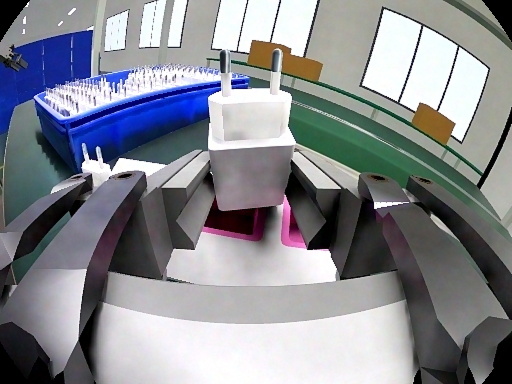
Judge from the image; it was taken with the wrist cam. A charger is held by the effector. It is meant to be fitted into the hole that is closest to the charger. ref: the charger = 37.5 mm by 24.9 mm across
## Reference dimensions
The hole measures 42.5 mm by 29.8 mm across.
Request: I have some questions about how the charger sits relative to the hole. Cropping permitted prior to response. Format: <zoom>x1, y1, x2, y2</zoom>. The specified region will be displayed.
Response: <zoom>100, 10, 380, 290</zoom>
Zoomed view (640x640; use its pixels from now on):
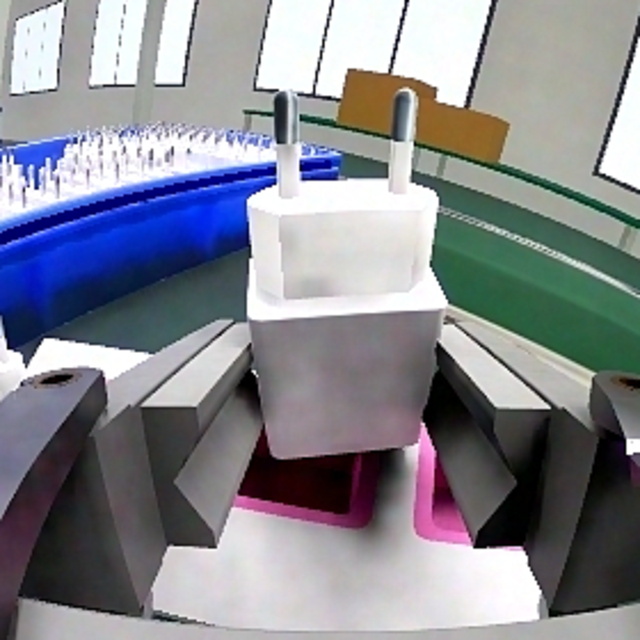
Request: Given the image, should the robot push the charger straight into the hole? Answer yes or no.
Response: No. Swing the charger's tail end 4° to the right and 8° nearer to the camera, pivoting on its leading end. Turn it 16° clockwise, as seen from its tail end. Move the charger 14.9 mm to the left and 6.8 mm nearer to the camera. Then push it straight in.
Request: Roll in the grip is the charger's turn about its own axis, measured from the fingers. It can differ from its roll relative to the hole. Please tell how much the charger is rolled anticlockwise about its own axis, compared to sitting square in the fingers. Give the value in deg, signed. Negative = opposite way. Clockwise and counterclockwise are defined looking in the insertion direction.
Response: 8
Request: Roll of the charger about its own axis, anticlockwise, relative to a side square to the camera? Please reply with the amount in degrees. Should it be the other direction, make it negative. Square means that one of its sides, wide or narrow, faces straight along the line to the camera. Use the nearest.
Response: 8
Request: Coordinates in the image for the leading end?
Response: (340, 416)
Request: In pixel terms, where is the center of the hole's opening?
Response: (282, 450)
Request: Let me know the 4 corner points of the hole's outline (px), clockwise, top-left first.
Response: (222, 392), (367, 418), (353, 516), (191, 485)
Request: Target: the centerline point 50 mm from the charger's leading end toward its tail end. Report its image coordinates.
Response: (343, 242)
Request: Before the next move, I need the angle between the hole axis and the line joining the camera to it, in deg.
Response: 28°
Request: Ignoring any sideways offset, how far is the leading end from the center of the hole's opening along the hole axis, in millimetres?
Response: 7.9 mm
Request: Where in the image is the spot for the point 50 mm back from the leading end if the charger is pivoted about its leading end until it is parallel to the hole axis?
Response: (364, 264)
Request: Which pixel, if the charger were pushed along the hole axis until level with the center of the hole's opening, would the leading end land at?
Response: (338, 431)
